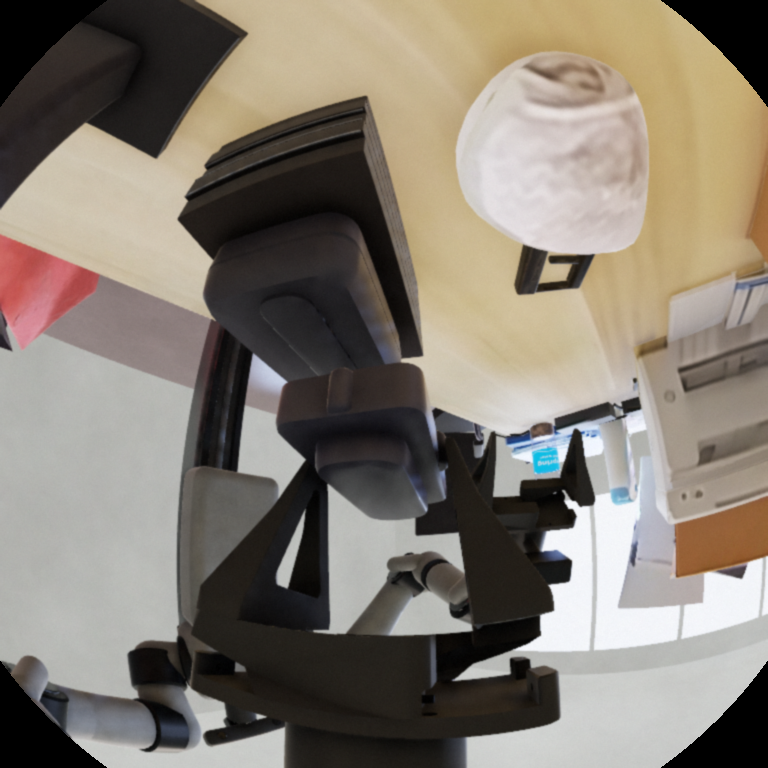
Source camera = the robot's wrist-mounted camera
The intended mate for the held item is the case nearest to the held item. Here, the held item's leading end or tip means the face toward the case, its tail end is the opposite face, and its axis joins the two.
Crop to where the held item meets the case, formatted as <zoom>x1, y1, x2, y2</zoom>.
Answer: <zoom>170, 240, 470, 540</zoom>
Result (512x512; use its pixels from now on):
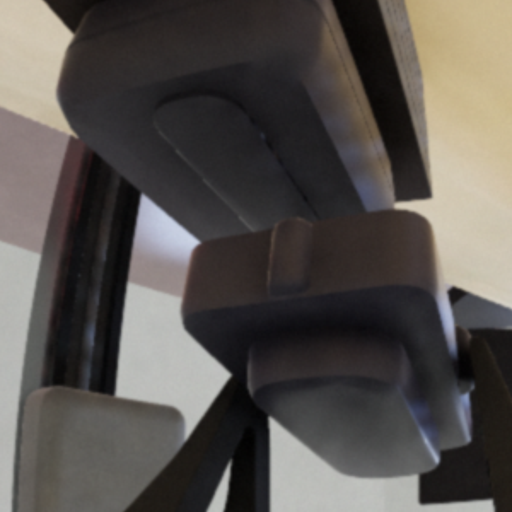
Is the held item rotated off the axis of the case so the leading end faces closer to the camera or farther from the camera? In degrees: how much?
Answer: farther, 14 degrees
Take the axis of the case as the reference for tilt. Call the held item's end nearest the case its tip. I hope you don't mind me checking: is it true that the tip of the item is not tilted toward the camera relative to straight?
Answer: Yes
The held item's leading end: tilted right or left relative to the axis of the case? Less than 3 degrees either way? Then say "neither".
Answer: neither
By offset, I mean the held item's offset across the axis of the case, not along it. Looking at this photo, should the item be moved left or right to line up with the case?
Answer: It should be moved left.
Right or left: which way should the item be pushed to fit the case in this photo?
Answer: It should be pushed to the left.
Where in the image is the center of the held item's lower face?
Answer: (360, 346)
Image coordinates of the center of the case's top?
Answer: (262, 204)
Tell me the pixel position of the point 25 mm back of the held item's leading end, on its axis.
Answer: (362, 440)
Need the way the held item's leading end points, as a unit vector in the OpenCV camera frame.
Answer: [-0.02, -0.80, 0.60]
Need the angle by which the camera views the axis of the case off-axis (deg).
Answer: 63 degrees
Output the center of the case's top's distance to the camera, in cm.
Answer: 15.9 cm
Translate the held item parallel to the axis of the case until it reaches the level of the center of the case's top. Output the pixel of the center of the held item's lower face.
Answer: (359, 203)
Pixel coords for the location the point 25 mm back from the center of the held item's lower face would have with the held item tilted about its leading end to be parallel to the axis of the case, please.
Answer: (361, 444)
